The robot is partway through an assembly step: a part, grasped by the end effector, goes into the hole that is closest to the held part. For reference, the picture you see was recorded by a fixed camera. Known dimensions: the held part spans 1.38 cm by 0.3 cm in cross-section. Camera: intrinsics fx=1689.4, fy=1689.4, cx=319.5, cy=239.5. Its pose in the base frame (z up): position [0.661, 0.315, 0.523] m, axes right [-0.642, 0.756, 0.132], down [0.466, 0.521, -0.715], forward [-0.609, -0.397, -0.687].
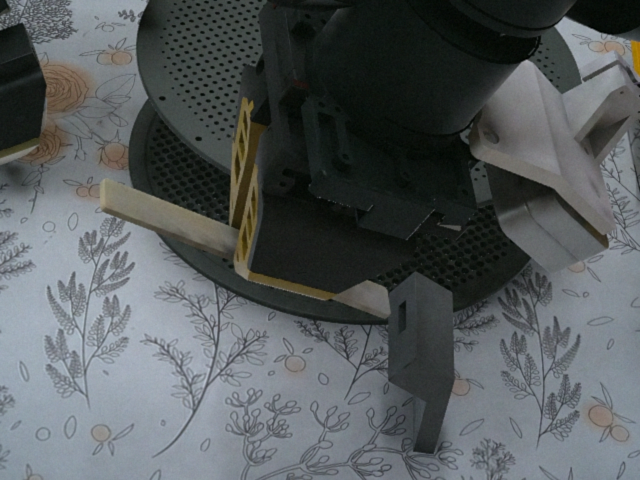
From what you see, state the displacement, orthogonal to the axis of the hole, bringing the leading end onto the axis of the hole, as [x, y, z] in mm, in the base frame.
[0.3, -1.5, -2.3]
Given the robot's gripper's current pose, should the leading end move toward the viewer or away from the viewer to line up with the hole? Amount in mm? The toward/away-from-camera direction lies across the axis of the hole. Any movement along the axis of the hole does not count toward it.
2 mm away
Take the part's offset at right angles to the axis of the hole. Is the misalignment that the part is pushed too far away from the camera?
No
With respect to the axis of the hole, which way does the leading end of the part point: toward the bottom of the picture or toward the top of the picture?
Up
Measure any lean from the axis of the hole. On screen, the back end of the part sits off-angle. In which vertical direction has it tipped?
Down
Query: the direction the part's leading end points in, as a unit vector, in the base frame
[-0.68, 0.54, -0.49]
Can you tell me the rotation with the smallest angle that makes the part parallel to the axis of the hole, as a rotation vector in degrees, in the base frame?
[4, -4, -10]
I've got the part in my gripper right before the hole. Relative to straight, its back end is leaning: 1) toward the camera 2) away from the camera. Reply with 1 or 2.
1
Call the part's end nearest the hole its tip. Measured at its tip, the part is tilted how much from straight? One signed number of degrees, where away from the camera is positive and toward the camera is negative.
+9°
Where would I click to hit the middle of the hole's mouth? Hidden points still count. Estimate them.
[402, 317]
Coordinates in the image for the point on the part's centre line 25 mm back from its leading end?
[337, 284]
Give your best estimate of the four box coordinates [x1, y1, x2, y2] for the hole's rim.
[398, 299, 406, 335]
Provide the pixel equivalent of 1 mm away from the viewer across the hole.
1.2
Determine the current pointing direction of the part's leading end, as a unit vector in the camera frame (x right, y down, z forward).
[0.78, 0.31, 0.54]
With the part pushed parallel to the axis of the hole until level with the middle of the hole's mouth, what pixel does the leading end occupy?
[406, 314]
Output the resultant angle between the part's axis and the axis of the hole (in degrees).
11
